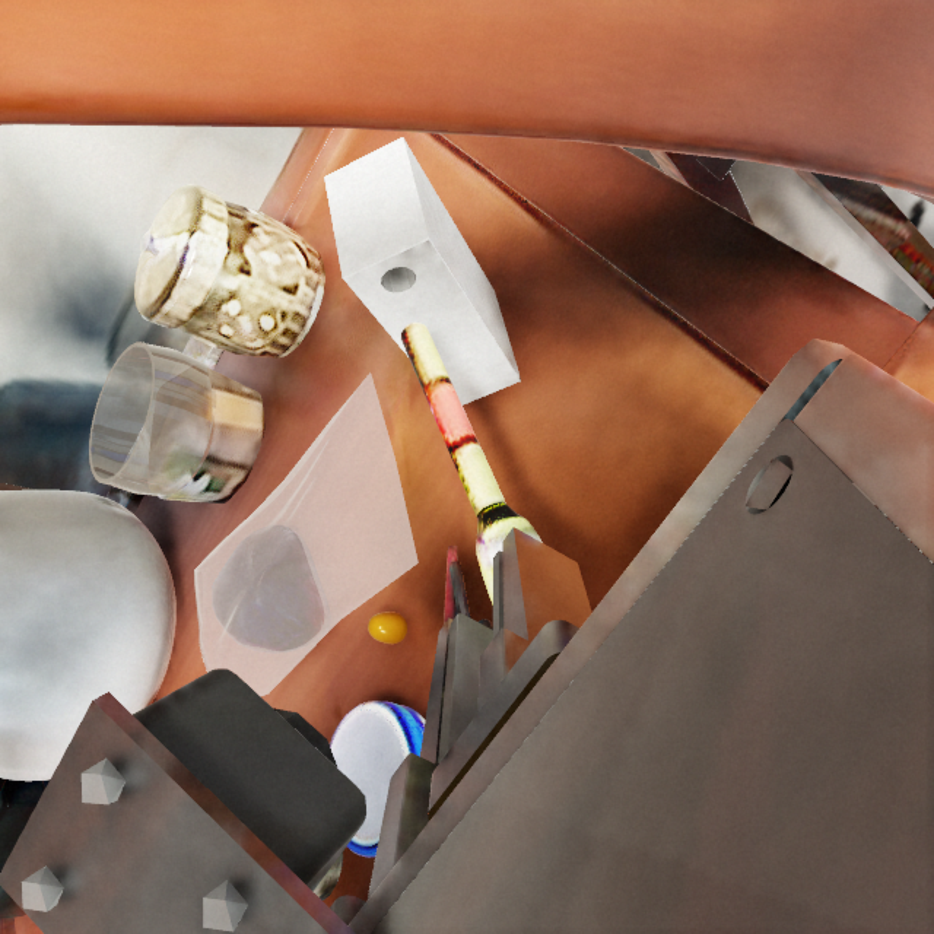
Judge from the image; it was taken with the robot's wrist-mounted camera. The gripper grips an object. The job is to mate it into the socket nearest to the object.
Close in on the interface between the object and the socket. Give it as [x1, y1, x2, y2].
[310, 200, 560, 450]
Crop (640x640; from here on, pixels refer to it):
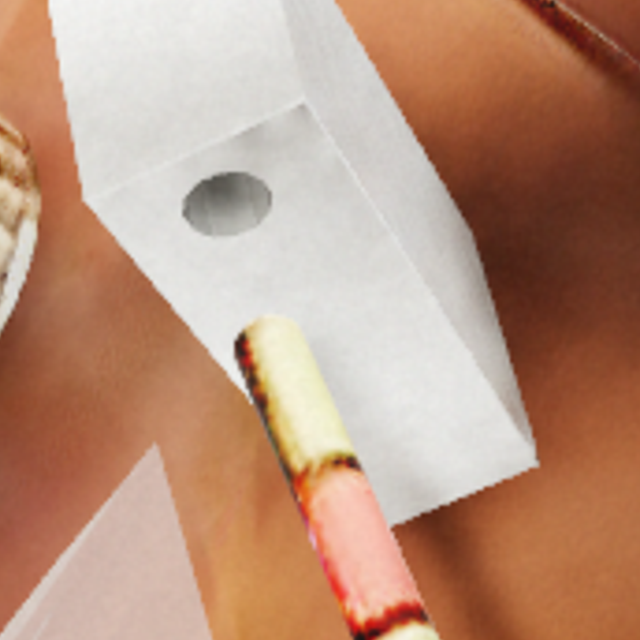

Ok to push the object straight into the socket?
Not yet. Swing the object's back end 8 deg left, pivoting on its leading end. Move the object 3.5 mm farther from the camera. Then push it straight in.
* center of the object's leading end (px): [262, 331]
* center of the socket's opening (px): [227, 205]
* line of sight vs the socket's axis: 47 deg
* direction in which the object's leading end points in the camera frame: [-0.35, -0.80, 0.48]
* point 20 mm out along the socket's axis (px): [260, 353]
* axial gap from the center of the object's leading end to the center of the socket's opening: 20.3 mm
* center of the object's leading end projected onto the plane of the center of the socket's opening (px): [228, 180]
